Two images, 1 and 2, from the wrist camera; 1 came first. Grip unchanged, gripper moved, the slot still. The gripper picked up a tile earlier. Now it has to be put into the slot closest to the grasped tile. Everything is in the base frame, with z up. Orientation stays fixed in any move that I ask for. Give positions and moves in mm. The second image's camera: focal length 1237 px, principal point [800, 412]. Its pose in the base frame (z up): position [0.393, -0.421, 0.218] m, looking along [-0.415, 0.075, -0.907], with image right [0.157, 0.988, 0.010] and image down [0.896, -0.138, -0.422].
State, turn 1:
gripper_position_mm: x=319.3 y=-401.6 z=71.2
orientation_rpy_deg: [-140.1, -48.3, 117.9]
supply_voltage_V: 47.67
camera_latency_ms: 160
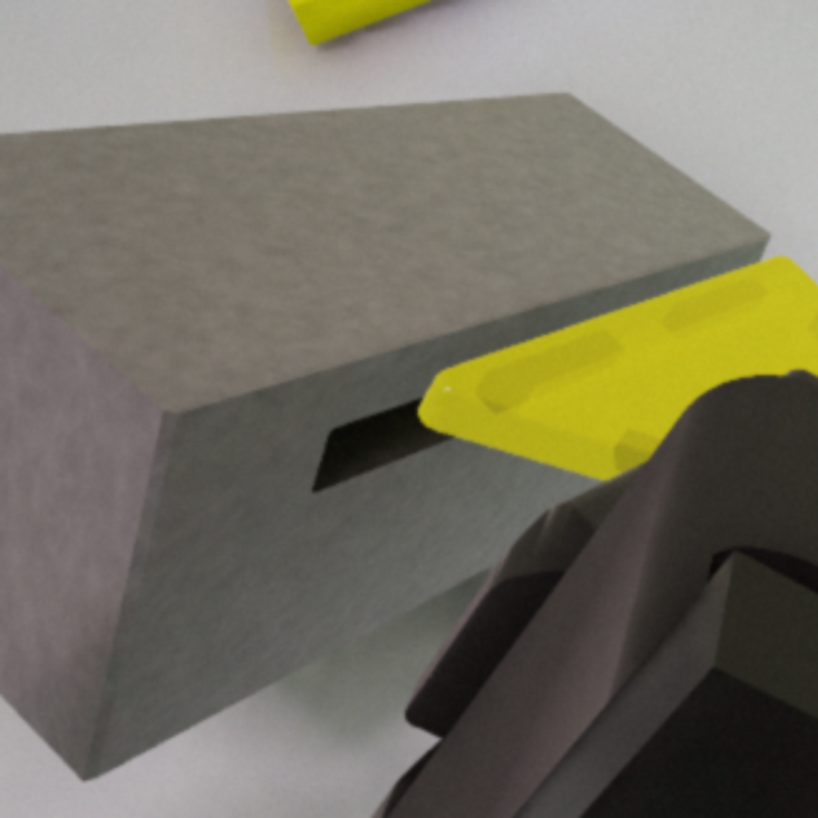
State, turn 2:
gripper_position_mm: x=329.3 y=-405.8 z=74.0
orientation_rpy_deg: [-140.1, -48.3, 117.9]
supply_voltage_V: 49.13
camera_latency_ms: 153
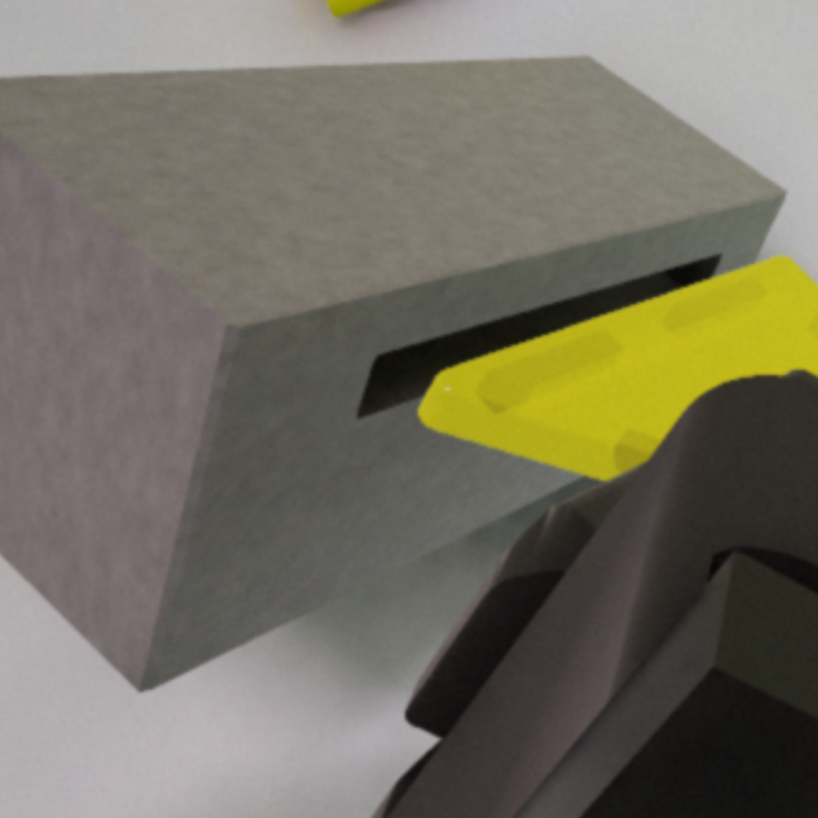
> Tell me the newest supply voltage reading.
49.13 V
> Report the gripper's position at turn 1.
x=319.3 y=-401.6 z=71.2
